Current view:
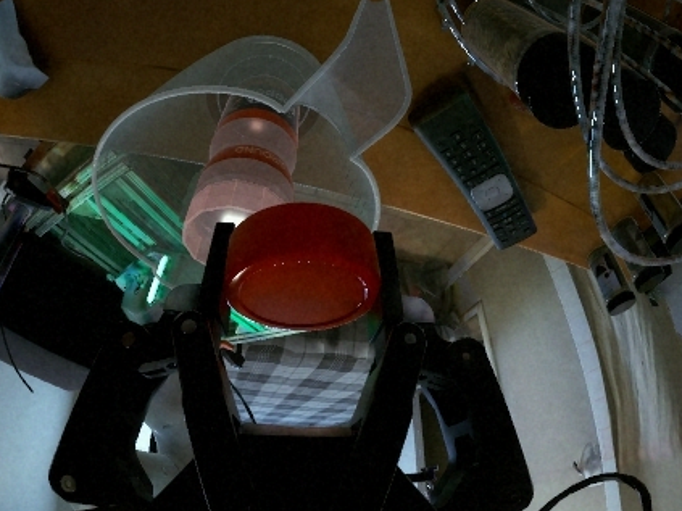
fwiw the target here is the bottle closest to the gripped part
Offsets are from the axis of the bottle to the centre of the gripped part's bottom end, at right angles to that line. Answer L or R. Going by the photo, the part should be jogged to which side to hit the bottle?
L
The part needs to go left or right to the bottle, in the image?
Left
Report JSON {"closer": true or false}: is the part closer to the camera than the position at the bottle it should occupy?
{"closer": true}
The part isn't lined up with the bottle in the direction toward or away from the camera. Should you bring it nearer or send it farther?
Farther
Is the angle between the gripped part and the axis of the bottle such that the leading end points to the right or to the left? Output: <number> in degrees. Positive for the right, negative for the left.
-1.6
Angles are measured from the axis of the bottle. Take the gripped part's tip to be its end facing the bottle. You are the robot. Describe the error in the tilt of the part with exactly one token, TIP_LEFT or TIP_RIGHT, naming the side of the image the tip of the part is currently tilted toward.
TIP_LEFT
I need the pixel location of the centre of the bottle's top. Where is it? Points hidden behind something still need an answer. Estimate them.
[234, 245]
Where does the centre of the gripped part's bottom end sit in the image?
[301, 254]
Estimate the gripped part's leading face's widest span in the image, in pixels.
147
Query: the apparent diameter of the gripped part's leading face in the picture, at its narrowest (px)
92
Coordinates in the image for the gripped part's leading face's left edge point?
[227, 247]
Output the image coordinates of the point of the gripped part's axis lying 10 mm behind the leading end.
[301, 276]
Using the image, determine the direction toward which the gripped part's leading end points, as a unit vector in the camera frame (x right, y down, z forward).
[-0.03, -0.80, 0.61]
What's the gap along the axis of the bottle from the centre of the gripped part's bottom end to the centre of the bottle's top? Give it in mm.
14 mm
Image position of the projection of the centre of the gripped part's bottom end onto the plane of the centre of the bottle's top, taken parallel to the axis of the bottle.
[302, 226]
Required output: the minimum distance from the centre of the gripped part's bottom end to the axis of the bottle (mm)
32
